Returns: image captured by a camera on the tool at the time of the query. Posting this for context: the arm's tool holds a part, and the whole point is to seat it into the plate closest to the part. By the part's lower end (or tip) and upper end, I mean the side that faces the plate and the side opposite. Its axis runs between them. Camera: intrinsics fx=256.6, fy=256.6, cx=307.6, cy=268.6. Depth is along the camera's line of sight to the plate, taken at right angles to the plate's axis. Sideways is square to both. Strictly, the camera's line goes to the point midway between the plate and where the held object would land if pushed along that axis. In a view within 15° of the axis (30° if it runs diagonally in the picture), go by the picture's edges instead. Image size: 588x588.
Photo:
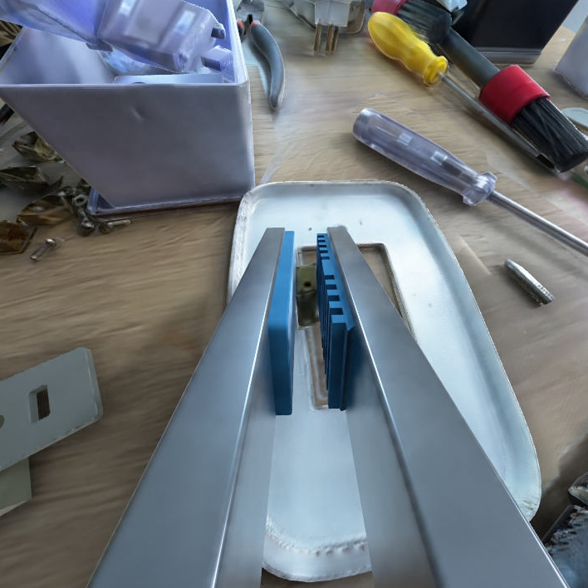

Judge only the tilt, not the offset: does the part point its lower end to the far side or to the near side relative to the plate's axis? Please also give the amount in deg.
2° to the far side
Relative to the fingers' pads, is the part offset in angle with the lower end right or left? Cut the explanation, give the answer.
left
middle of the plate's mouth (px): [360, 305]
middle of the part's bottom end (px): [305, 300]
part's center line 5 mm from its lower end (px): [307, 295]
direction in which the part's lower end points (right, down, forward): [-0.10, 0.45, 0.89]
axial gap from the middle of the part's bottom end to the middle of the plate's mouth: 2.2 mm
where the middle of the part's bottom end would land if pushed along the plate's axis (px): [305, 302]
